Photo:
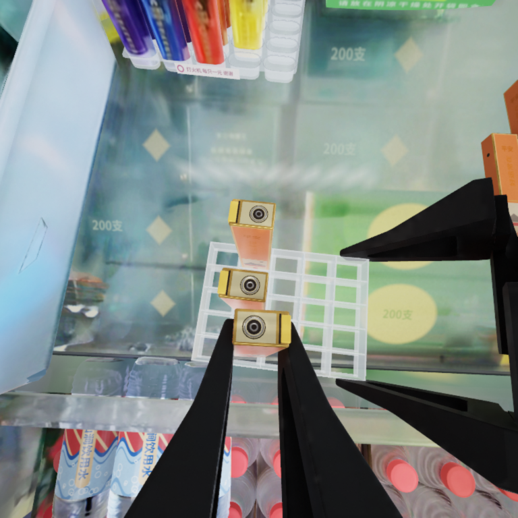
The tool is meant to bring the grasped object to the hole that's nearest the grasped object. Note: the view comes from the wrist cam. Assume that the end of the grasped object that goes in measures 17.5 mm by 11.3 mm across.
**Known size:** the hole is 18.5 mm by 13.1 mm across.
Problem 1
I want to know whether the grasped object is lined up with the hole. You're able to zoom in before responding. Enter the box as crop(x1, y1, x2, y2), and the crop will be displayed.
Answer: crop(210, 320, 310, 420)
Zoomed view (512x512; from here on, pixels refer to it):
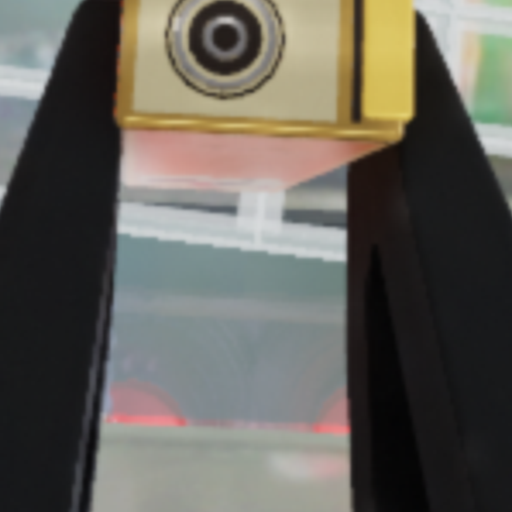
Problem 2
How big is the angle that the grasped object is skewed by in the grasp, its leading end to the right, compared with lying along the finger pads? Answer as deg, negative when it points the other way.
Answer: 0.1
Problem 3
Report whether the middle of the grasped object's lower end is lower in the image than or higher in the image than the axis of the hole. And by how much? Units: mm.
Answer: higher, 3.6 mm
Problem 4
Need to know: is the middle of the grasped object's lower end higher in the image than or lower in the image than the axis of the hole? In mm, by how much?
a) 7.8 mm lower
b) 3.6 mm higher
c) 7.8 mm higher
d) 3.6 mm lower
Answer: b
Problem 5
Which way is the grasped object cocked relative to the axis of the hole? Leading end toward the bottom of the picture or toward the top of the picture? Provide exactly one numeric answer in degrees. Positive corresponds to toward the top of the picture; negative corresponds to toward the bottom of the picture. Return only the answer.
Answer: -6.3
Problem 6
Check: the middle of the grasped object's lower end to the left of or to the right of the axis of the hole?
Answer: right
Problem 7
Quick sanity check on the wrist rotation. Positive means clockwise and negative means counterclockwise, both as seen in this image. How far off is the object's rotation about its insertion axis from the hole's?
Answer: -3.9°
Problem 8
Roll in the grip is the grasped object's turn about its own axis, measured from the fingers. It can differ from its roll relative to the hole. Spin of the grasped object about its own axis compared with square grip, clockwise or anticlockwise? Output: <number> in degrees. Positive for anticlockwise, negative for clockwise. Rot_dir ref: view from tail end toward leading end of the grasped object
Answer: -0.5
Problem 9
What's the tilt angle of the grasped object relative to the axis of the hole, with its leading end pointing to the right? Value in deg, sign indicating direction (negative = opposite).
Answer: -4.8
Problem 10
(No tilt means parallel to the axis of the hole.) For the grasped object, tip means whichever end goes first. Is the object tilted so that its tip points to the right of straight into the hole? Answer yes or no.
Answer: no
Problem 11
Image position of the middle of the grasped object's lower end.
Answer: (203, 136)
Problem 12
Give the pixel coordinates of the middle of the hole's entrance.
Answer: (177, 169)
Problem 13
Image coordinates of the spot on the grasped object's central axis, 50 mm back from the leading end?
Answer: (232, 90)
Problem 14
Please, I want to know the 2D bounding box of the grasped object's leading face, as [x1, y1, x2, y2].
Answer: [120, 79, 284, 193]
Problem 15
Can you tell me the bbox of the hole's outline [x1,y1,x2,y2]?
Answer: [86, 99, 266, 242]
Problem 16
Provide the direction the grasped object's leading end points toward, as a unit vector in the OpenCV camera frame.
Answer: [-0.07, 0.35, 0.94]
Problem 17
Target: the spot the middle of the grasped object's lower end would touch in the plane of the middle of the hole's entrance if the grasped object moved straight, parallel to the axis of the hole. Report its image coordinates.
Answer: (204, 135)
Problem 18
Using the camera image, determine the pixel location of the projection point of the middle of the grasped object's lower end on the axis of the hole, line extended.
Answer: (176, 170)
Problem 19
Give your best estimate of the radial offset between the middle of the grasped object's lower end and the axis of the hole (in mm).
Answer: 4.7 mm
